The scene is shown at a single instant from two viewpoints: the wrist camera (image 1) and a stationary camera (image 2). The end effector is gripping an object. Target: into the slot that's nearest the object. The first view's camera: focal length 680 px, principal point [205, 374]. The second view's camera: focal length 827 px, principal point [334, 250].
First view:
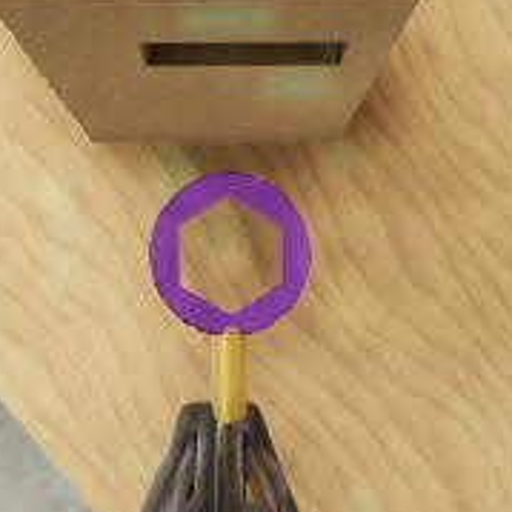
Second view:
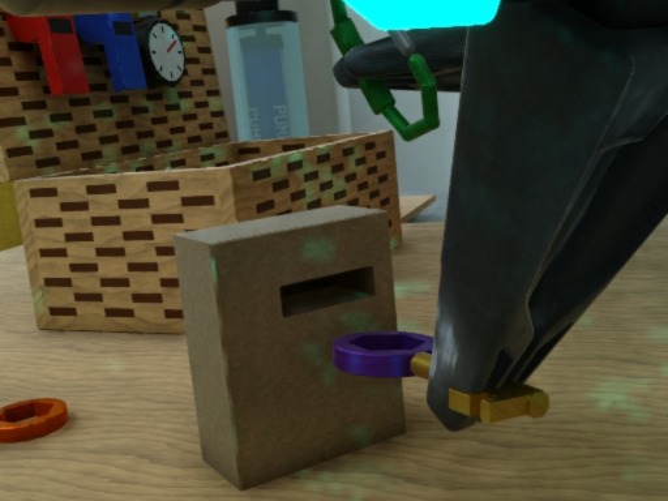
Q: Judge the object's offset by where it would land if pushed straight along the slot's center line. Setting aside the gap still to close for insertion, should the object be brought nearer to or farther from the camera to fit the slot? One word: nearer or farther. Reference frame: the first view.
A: nearer
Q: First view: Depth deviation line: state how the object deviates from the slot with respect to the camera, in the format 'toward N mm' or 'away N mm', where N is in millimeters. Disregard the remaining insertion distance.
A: away 9.2 mm
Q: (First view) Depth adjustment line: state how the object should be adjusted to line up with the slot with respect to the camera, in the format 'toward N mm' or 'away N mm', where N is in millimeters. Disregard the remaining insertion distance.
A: toward 9.2 mm
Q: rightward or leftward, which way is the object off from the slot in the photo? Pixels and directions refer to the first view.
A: leftward
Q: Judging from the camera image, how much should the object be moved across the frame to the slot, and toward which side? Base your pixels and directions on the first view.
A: 1.6 mm toward the right
